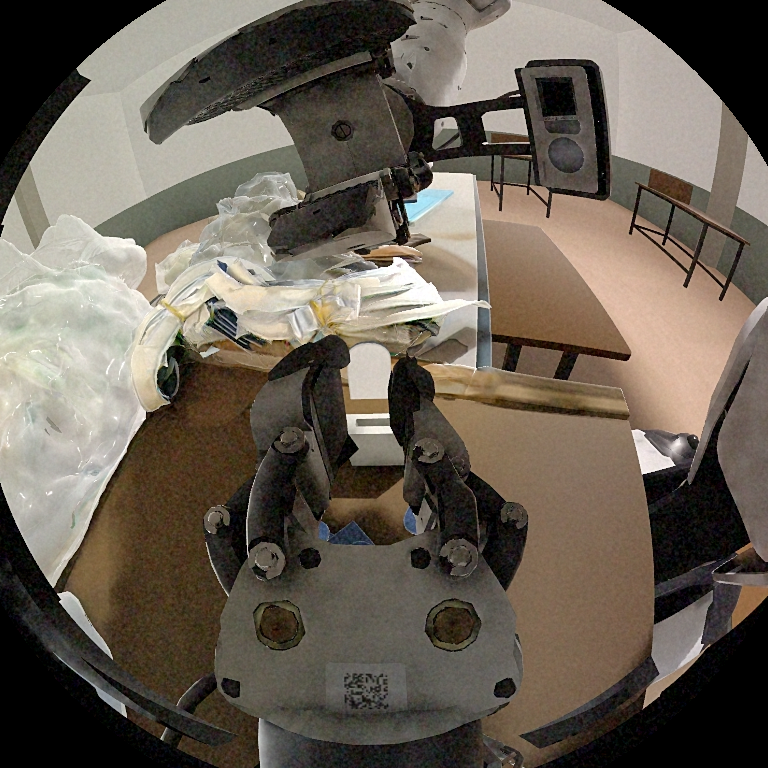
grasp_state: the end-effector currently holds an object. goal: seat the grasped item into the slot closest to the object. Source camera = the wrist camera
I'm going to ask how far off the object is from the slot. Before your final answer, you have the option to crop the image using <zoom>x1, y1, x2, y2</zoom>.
<zoom>280, 320, 450, 490</zoom>
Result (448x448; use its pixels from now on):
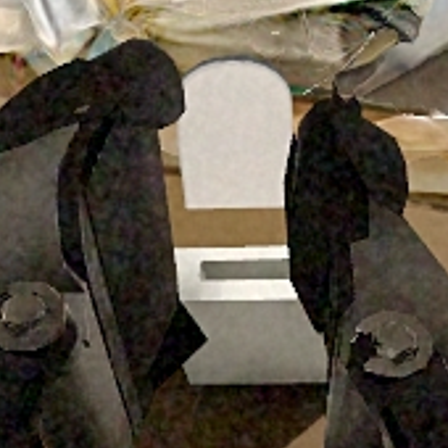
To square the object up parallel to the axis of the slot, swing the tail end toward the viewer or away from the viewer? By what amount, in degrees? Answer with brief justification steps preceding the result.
If it were straight, the object would be seen about 42° from end-on
It's seen about 35° from end-on
Its tail end leans 42 - 35 = 7° toward the viewer, so its leading end points away from the viewer
=> 7° away
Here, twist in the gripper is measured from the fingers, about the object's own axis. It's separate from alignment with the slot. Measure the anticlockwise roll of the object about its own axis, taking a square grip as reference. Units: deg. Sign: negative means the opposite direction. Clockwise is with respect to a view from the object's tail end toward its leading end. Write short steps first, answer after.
Across its leading end, its midline runs from (186, 205) to (292, 203)
Square in the fingers, that would run from (186, 205) to (292, 203)
So it's rolled about 0°
=> 0
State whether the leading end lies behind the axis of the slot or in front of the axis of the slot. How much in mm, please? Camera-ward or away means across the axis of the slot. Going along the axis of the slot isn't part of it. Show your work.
Leading end at (239, 204), slot at (252, 269)
Gap along the axis ≈ 27.9 mm
Pushed straight in, it lands at (255, 291)
Its miss has a component of 22.2 px toward the viewer
Scale that way ≈ 3.82 px/mm
Offset = 22.2 / 3.82 = 5.8 mm
=> 5.8 mm in front
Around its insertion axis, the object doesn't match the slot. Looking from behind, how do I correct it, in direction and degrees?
Clockwise by 4°
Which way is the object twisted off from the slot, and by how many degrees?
Counterclockwise, 4°
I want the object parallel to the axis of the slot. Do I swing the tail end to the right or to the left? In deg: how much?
4° left
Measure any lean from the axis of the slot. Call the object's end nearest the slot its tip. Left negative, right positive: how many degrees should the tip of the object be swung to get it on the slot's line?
4°
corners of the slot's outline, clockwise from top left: (200, 260), (307, 257), (306, 278), (198, 281)
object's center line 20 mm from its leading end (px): (235, 133)
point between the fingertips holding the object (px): (236, 136)
